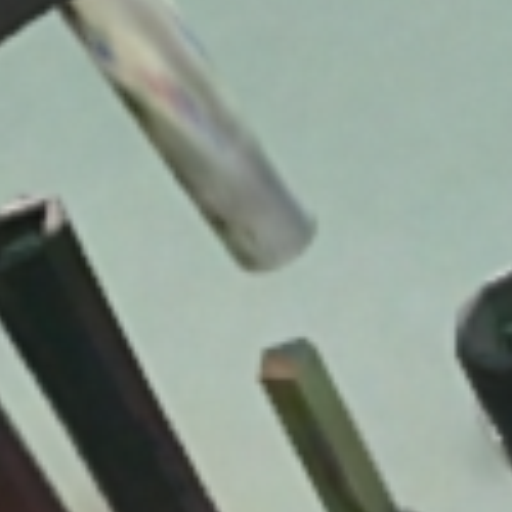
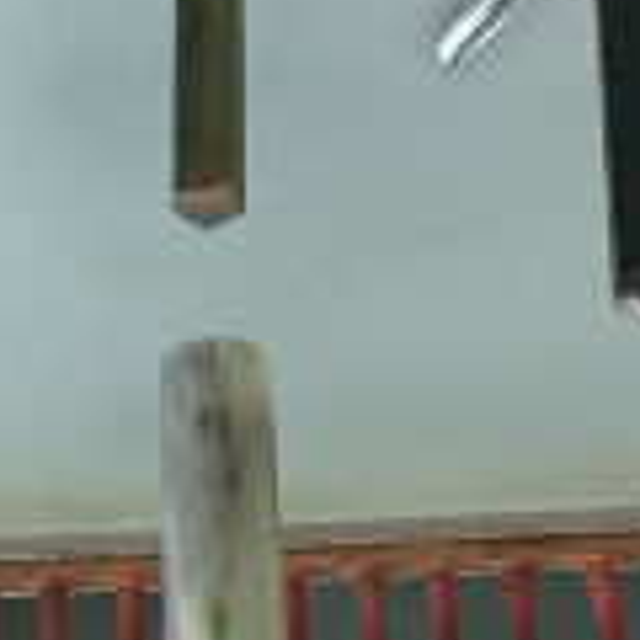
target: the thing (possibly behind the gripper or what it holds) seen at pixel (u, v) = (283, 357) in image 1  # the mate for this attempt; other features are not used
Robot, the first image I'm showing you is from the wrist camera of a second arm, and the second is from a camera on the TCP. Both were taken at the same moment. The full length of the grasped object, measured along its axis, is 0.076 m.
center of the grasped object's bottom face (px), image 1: x=275, y=238
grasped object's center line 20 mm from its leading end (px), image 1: x=205, y=136
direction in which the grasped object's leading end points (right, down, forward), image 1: [0.50, 0.62, 0.60]
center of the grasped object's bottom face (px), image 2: x=215, y=368
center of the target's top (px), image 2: x=209, y=210
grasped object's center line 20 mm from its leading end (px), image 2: x=221, y=530
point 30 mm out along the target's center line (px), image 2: x=217, y=468
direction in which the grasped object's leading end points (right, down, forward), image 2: [-0.04, -0.92, 0.40]
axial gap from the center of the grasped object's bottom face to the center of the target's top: 15.4 mm
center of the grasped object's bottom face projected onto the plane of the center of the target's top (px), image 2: x=211, y=246
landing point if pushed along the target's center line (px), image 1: x=316, y=321

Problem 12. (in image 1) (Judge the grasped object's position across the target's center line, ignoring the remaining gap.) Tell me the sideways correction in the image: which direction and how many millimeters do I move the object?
Left, 6.1 mm

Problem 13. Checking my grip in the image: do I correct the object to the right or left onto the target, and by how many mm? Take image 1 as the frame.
Left, 6.1 mm

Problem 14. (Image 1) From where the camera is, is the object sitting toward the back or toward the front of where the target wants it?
back

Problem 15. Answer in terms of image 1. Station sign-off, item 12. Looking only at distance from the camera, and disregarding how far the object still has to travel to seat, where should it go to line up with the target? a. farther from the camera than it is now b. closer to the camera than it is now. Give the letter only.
b

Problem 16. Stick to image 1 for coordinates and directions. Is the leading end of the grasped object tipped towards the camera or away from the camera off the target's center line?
away

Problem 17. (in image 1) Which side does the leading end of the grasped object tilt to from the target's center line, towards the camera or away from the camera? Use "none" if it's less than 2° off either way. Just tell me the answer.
away
